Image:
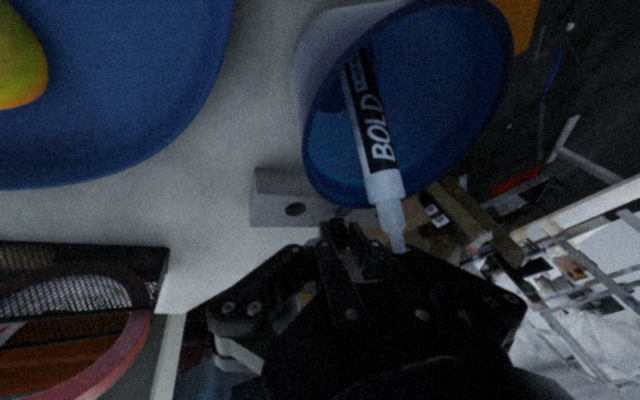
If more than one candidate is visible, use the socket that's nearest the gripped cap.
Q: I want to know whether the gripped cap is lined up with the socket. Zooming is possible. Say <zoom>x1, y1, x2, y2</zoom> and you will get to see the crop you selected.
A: <zoom>290, 190, 390, 290</zoom>
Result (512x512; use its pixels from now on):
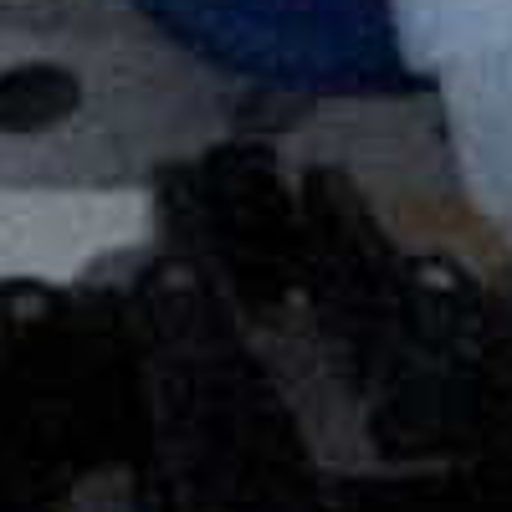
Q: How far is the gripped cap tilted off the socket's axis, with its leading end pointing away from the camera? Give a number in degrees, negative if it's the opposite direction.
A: -1.5
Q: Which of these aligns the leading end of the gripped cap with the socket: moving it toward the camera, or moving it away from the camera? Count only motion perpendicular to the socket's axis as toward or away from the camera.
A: Away
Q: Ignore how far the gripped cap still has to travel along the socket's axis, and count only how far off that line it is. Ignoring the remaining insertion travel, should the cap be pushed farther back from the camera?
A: Yes.
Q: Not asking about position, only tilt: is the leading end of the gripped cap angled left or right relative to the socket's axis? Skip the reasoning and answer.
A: Right
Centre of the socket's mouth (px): [275, 110]
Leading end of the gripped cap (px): [237, 161]
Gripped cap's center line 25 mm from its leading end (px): [251, 298]
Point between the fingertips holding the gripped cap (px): [242, 210]
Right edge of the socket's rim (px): [320, 91]
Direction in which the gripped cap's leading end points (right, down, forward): [-0.04, -0.81, 0.59]
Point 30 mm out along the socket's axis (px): [335, 248]
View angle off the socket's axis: 56.0°
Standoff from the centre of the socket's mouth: 11 mm
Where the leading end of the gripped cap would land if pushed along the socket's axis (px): [218, 112]
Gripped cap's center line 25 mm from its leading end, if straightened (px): [286, 287]
